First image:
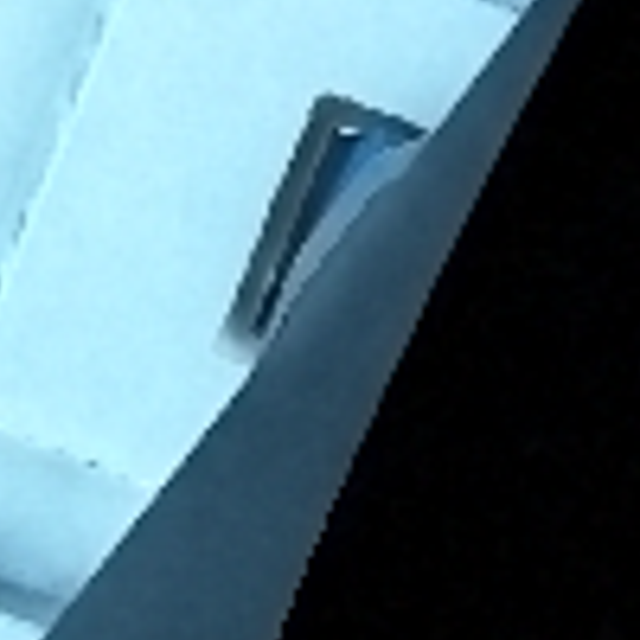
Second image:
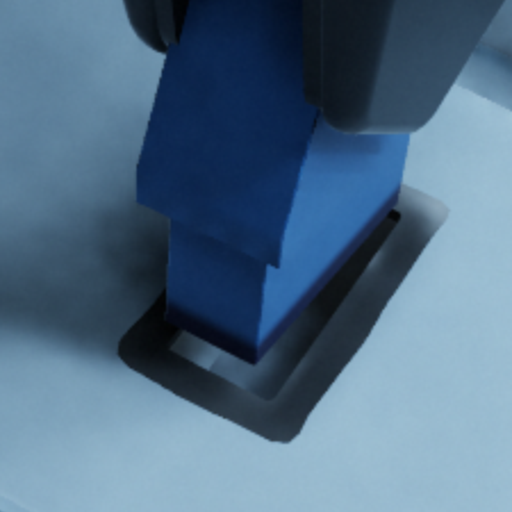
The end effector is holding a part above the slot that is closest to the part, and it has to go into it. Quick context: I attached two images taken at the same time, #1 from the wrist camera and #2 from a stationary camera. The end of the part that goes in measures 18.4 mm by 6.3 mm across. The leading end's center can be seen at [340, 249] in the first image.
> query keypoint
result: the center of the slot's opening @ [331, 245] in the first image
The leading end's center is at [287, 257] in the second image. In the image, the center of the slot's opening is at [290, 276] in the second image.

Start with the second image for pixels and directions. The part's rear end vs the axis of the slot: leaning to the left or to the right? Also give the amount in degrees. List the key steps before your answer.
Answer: Leading end at [287, 257]
10 mm back along its center line: [302, 134]
If it were straight, that would be at [312, 143]
The difference has a component of 11.7 px to the left
At about 17.47 px/mm, that's 11.7 / 17.47 = 0.7 mm
Its rear end leans asin(0.7 / 10) = 4° that way, so its leading end points to the right
Final answer: left, 4 degrees

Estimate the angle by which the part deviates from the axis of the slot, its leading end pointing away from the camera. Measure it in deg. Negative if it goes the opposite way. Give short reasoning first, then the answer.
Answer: Leading end at [287, 257]
10 mm back along its center line: [302, 134]
If it were straight, that would be at [312, 143]
The difference has a component of 7.1 px further from the camera
At about 11.44 px/mm, that's 7.1 / 11.44 = 0.6 mm
Its rear end leans asin(0.6 / 10) = 3° that way, so its leading end points nearer to the camera
Final answer: -3

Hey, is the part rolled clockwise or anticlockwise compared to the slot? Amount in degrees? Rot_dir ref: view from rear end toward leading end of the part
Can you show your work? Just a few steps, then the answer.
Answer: Across its leading end, its midline runs from [244, 237] to [330, 279]
Matched to the slot, that would run from [242, 238] to [332, 277]
So it's rolled about 3° clockwise
Final answer: clockwise, 3 degrees
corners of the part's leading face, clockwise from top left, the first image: [355, 136], [419, 167], [325, 360], [259, 331]
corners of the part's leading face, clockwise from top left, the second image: [315, 163], [398, 202], [254, 366], [164, 320]
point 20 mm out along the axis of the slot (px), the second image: [344, 36]
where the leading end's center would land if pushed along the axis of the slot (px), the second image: [283, 273]
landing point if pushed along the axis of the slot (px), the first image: [336, 247]

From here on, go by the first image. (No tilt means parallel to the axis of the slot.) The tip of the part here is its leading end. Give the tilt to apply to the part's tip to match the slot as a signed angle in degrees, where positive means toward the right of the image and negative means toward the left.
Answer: +4°

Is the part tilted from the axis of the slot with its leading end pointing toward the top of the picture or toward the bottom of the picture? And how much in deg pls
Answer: up, 4 degrees
